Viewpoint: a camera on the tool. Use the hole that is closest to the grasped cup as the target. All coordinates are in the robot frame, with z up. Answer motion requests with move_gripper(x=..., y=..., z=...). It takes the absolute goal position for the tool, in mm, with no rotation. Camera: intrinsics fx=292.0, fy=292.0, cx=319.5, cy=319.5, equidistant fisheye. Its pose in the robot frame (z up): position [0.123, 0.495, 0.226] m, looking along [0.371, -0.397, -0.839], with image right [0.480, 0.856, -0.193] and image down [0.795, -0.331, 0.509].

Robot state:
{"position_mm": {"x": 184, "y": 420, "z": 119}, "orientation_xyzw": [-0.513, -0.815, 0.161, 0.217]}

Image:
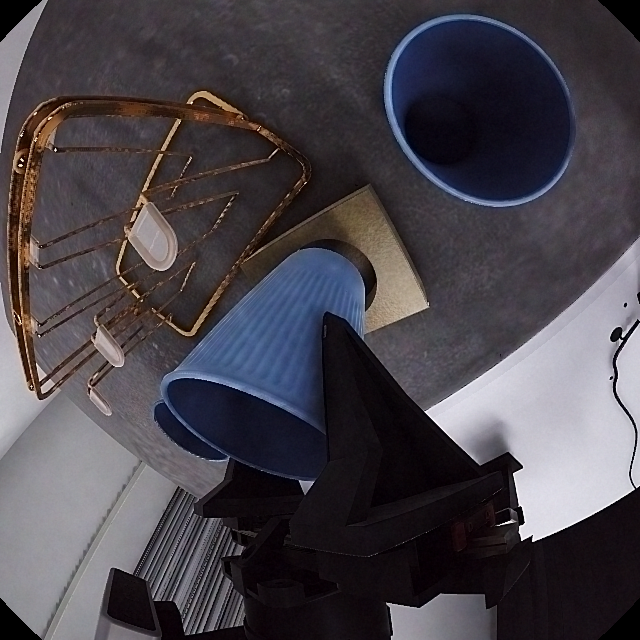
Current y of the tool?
420
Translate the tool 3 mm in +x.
move_gripper(x=187, y=420, z=119)
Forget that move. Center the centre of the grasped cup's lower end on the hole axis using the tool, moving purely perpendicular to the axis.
move_gripper(x=191, y=420, z=119)
